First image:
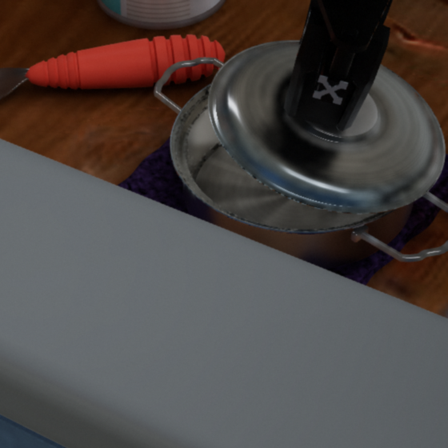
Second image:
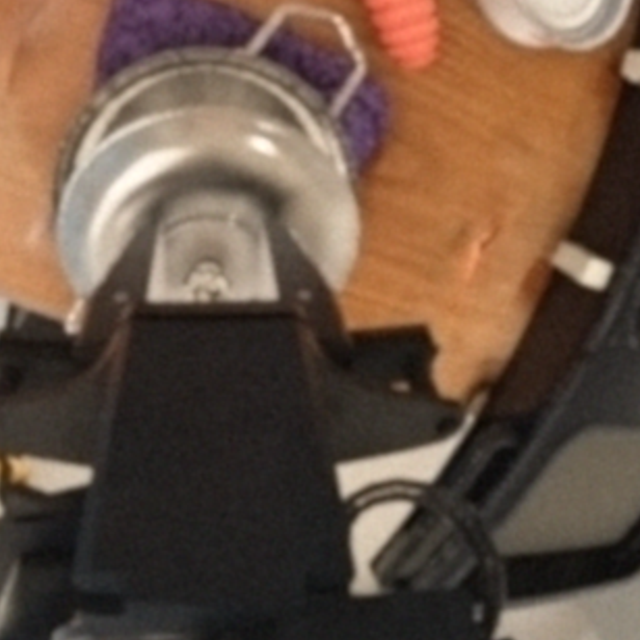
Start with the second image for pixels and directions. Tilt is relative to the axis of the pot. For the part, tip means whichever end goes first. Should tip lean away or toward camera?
away

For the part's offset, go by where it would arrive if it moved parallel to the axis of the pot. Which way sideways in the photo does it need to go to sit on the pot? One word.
left

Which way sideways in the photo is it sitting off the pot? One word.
right

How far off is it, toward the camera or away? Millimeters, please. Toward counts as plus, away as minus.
-9.5 mm

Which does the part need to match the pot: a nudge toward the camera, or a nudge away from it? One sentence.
It needs a nudge toward the camera.
